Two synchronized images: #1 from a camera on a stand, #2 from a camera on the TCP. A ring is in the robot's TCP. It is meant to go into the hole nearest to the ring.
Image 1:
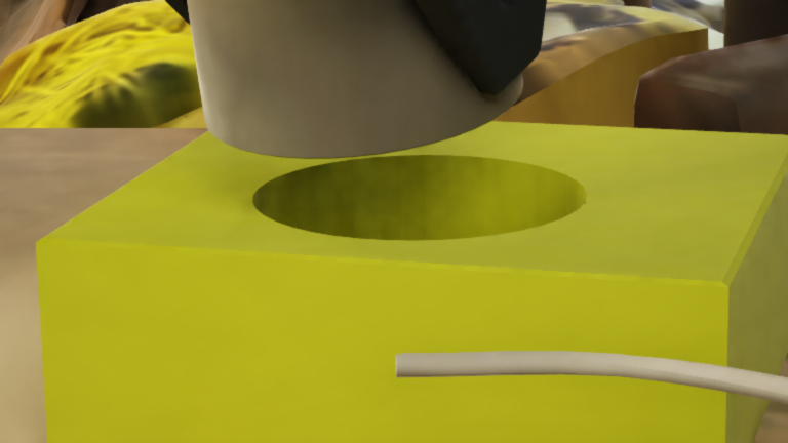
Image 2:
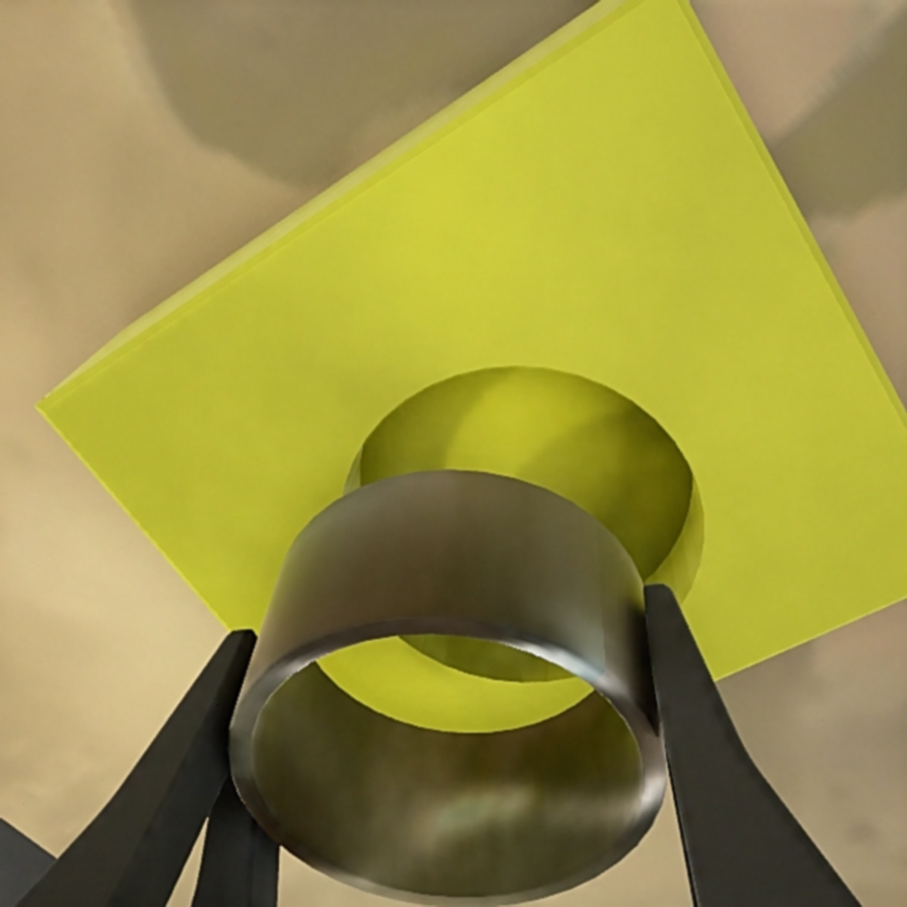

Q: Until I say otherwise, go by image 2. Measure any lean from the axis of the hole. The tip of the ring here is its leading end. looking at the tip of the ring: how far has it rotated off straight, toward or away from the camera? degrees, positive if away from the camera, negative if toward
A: -8°
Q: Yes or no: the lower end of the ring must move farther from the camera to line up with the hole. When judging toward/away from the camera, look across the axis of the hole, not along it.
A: No
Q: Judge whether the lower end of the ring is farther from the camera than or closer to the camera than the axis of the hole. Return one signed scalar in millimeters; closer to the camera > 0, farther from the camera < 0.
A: -6.3
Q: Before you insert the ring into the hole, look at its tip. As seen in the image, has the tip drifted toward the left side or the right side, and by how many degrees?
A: The left side, 2 degrees
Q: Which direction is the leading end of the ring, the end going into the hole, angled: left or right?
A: left
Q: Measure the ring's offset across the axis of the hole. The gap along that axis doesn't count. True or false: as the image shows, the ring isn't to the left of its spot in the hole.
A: False
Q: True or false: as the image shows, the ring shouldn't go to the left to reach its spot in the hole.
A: True
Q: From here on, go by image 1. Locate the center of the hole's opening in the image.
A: (419, 194)
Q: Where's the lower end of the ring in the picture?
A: (363, 101)
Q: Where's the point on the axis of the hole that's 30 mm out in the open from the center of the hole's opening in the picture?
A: (417, 25)
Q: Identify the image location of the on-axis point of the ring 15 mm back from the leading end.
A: (354, 19)
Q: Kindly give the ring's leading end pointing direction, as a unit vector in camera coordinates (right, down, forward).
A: [0.11, 0.92, 0.37]
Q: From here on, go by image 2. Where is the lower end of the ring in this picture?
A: (460, 619)
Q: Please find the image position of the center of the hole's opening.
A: (519, 536)
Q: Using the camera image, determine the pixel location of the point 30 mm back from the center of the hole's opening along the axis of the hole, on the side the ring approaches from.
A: (509, 648)
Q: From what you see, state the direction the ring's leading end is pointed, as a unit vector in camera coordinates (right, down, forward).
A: [0.07, -0.56, 0.83]
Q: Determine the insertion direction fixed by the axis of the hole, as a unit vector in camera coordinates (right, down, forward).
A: [0.10, -0.43, 0.90]
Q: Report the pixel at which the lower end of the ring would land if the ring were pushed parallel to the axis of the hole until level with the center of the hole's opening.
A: (469, 562)
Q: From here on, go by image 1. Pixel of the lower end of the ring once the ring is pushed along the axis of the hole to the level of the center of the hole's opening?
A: (365, 192)
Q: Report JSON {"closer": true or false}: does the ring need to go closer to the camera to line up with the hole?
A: {"closer": true}
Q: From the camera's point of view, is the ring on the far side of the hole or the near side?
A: The far side
